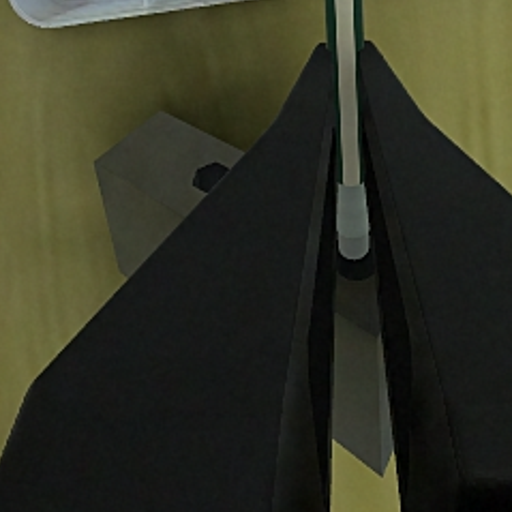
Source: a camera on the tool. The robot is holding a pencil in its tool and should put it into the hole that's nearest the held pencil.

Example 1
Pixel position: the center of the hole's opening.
[356, 257]
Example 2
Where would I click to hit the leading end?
[353, 248]
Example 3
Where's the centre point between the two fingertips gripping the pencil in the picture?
[345, 63]
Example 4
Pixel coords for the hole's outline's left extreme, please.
[332, 258]
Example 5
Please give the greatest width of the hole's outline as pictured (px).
48 px
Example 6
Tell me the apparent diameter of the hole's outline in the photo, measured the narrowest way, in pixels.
45 px
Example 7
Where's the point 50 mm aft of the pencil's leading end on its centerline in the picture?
[345, 33]
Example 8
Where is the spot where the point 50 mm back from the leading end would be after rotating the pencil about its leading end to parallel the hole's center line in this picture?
[343, 48]
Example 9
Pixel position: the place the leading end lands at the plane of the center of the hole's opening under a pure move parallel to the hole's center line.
[354, 257]
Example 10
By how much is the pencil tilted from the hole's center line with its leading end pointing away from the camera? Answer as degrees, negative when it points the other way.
-7
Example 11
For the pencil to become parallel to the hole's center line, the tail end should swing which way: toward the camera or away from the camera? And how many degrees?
Toward, 7 degrees
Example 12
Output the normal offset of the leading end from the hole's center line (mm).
0.4 mm
